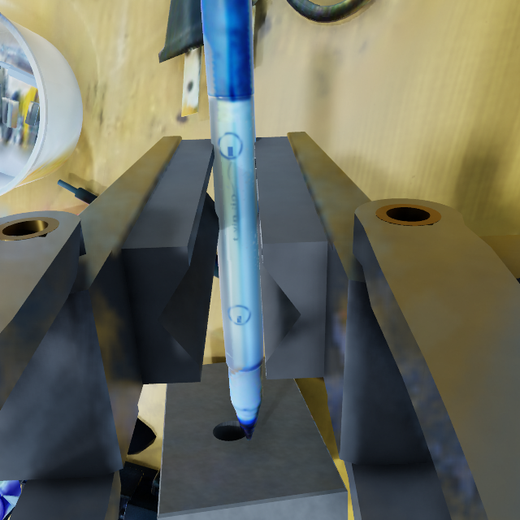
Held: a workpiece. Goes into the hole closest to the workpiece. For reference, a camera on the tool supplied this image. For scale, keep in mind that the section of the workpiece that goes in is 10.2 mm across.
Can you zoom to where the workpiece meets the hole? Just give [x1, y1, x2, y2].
[150, 310, 360, 520]
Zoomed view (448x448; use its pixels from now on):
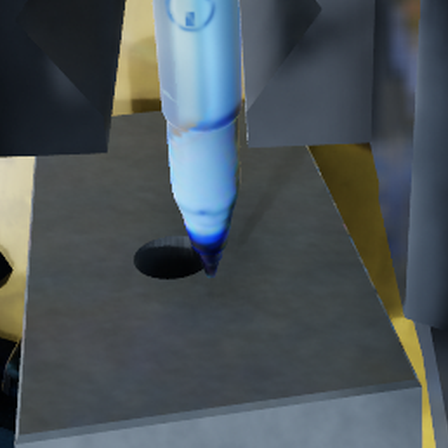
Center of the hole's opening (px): x=172, y=256
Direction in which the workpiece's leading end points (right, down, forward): [0.03, 0.90, 0.43]

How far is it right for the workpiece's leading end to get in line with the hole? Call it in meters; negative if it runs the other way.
-0.0052
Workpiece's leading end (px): x=211, y=276
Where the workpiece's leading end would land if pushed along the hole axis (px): x=211, y=288
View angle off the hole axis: 58°

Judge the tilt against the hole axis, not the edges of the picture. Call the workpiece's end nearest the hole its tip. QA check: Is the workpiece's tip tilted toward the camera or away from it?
The tip is tilted 12° away from the camera.

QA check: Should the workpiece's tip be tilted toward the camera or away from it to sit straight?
The tip should be tilted 12° toward the camera.
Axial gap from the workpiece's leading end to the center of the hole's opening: 0.0017 m

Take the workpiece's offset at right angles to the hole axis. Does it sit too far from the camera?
No.

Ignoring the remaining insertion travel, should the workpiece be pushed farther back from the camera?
Yes.
